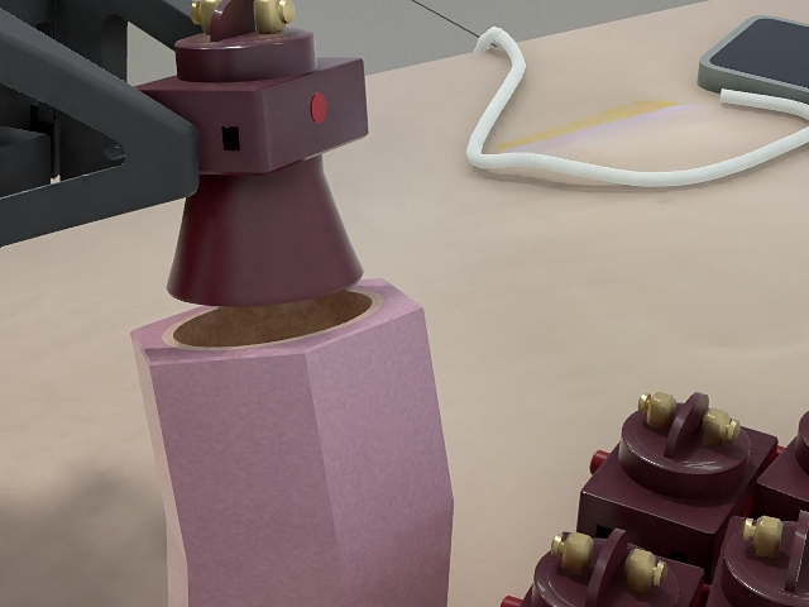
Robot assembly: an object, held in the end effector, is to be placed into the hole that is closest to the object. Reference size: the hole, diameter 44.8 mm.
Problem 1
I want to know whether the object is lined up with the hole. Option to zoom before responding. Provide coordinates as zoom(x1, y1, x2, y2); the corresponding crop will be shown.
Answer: zoom(0, 30, 480, 510)
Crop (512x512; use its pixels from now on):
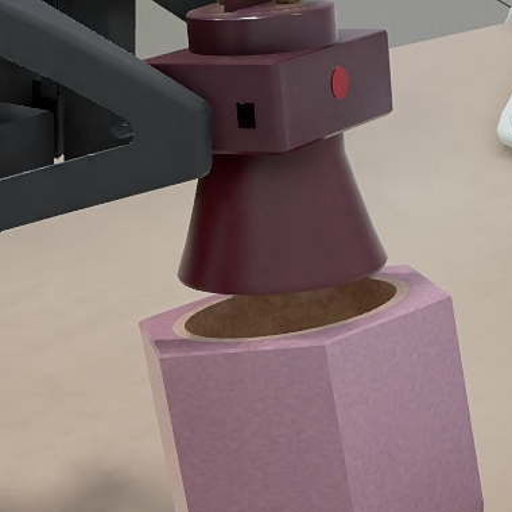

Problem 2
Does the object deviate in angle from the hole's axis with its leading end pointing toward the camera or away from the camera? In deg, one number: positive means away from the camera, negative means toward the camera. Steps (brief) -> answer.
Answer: If it were straight, the object would be seen about 78° from end-on
It's seen about 77° from end-on
Its tail end leans 78 - 77 = 1° toward the camera, so its leading end points away from the camera
=> 1

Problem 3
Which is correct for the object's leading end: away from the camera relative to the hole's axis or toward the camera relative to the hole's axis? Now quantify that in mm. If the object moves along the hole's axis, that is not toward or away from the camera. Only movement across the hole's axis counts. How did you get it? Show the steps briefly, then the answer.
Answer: Leading end at (283, 268), hole at (290, 307)
Gap along the axis ≈ 7.6 mm
Pushed straight in, it lands at (289, 303)
Its miss has a component of 4.0 px away from the camera
Scale that way ≈ 1.07 px/mm
Offset = 4.0 / 1.07 = 3.7 mm
=> away, 3.7 mm

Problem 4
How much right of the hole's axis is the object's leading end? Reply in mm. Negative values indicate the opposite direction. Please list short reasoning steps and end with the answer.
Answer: Leading end at (283, 268), hole at (290, 307)
Gap along the axis ≈ 7.6 mm
Pushed straight in, it lands at (289, 303)
Its miss has a component of 1.0 px left
Scale that way ≈ 4.78 px/mm
Offset = 1.0 / 4.78 = 0.2 mm
=> -0.2

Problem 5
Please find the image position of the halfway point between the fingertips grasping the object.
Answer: (274, 118)

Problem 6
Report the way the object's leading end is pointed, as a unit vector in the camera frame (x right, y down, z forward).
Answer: [0.07, 0.97, 0.25]

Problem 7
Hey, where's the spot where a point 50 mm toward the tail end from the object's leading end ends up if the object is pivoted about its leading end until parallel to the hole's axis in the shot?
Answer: (241, 31)
